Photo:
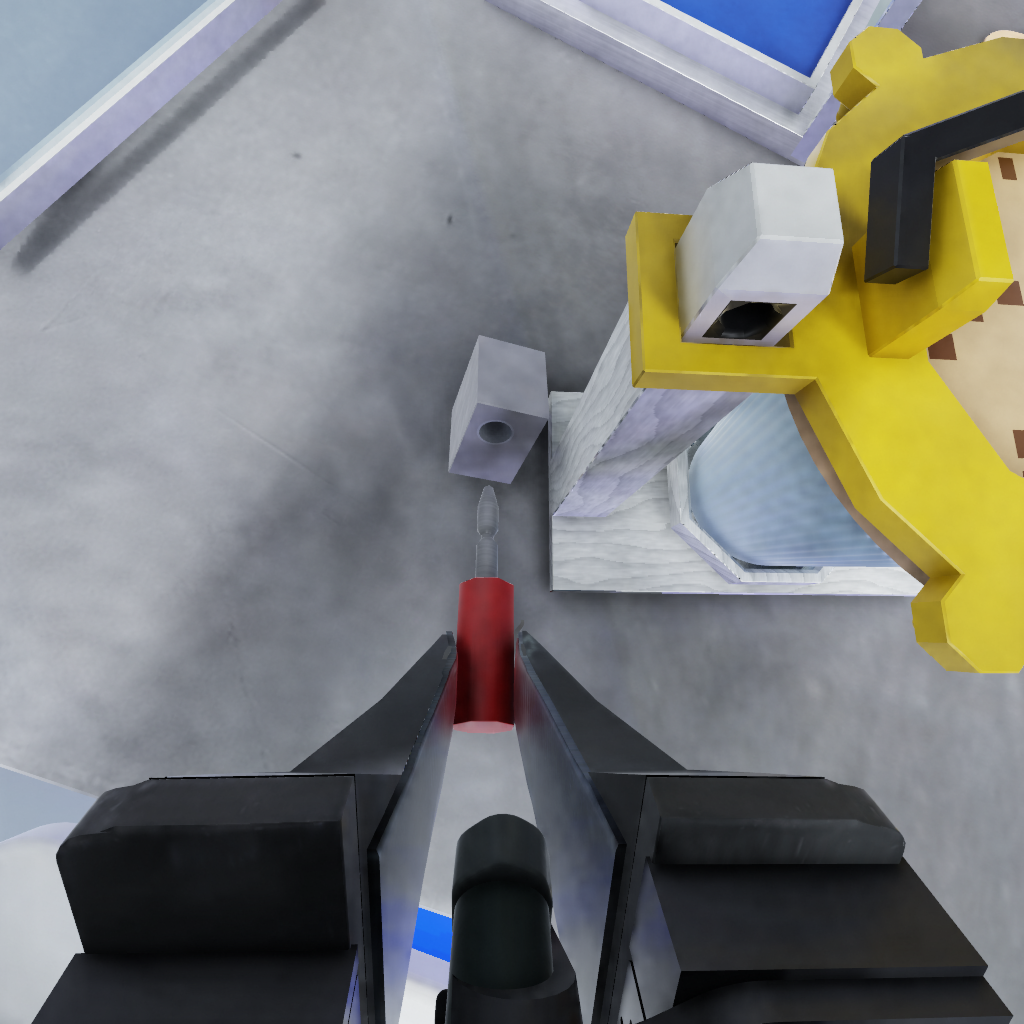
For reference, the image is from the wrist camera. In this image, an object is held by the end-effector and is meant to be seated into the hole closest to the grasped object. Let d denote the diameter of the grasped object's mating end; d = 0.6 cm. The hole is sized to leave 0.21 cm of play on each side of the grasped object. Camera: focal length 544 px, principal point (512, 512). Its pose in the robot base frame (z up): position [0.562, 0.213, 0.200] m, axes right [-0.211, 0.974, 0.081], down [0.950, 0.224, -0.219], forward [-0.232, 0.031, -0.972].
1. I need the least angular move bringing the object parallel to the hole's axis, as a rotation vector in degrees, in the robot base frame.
[0, 0, 1]
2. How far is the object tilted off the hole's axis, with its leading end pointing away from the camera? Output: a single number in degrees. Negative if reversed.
0
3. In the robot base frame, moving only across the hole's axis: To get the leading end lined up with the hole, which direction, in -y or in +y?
+y
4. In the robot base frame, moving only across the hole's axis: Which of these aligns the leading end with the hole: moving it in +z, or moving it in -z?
+z
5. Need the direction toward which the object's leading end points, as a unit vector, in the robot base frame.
[-0.93, -0.18, -0.33]
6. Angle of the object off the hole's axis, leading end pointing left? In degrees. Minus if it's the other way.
-1
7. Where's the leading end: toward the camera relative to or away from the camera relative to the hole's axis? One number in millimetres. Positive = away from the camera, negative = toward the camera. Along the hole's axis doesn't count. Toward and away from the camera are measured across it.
+3
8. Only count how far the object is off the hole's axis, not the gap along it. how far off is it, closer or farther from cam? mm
farther, 3 mm
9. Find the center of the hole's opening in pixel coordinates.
(495, 432)
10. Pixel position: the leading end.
(488, 487)
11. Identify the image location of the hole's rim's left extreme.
(478, 432)
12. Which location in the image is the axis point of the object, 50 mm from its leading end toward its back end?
(484, 654)
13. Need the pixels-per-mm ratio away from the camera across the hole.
2.1
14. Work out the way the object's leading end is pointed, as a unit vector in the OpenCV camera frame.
[0.00, -0.85, 0.53]
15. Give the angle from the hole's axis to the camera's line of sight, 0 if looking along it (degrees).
49°
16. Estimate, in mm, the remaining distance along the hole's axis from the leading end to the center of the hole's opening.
19 mm
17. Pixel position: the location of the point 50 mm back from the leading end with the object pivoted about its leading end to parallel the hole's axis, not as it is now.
(486, 654)
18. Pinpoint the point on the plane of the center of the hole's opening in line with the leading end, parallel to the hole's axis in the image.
(489, 438)
